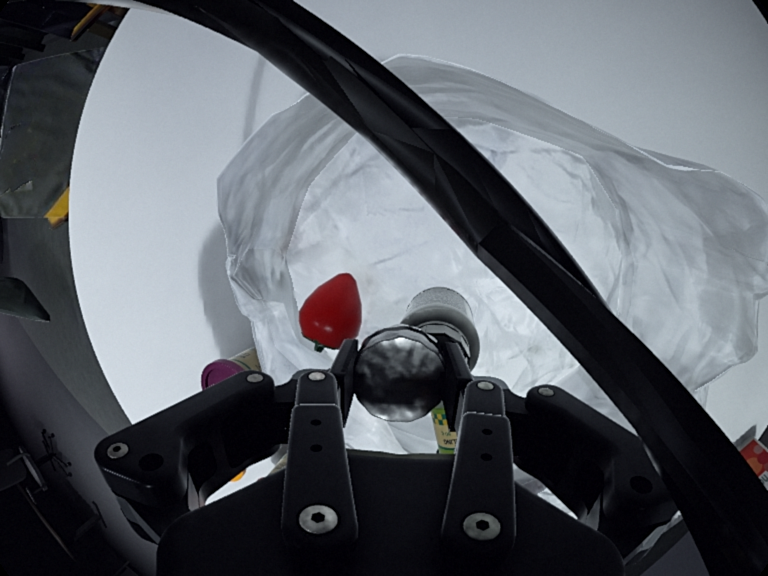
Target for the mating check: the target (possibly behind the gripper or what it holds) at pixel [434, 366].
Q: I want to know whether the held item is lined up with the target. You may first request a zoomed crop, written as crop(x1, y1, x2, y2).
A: crop(300, 240, 500, 440)
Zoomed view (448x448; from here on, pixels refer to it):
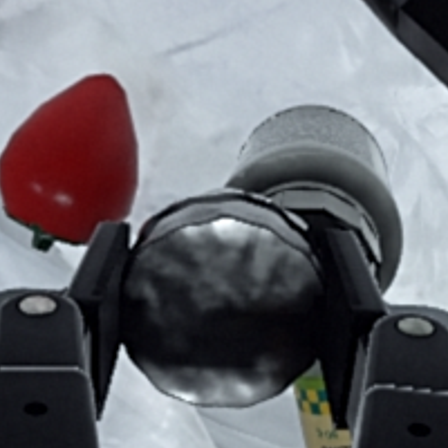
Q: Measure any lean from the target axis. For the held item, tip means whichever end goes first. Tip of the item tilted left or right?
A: Left
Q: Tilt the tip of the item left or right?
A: Right
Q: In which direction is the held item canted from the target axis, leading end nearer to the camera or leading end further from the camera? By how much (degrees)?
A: further, 3°
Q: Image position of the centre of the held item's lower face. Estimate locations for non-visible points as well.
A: [223, 286]
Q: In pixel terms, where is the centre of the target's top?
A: [300, 283]
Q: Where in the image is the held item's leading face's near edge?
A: [243, 189]
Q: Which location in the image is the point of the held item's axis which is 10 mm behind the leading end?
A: [222, 307]
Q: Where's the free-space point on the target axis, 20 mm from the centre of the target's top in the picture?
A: [295, 327]
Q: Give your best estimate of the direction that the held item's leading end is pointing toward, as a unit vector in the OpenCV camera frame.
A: [0.07, -0.16, 0.99]
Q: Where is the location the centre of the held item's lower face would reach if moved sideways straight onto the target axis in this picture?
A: [298, 302]
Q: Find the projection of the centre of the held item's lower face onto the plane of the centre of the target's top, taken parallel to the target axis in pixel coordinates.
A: [230, 267]
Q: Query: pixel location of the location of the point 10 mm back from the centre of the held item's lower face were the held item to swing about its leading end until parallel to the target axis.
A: [216, 308]
